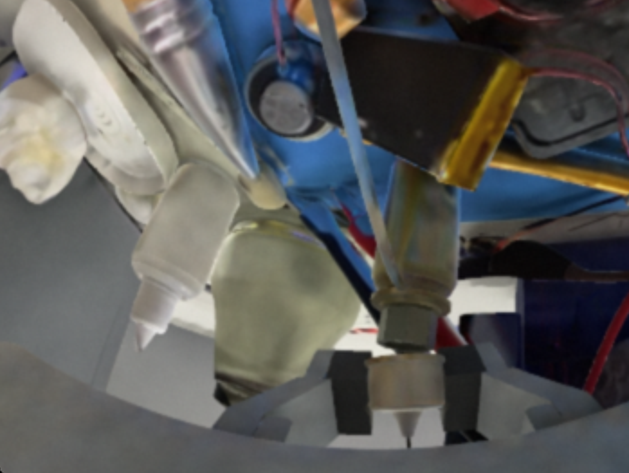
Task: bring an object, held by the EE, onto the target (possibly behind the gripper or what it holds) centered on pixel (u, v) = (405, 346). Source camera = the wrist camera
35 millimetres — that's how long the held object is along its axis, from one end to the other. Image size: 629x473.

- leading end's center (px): [404, 361]
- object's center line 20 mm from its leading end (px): [408, 439]
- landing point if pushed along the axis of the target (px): [406, 350]

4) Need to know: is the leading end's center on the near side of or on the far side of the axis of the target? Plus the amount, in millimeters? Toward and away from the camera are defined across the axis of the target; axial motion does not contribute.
Hard to tell from this view: probably between 2.0 mm to the far side and 12.0 mm to the far side. I'd look again from closer, or from another side.

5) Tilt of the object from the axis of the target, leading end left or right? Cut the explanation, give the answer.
left

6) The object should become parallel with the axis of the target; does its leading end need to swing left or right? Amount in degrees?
right, 10°

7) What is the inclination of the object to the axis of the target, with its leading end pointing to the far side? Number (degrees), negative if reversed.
1
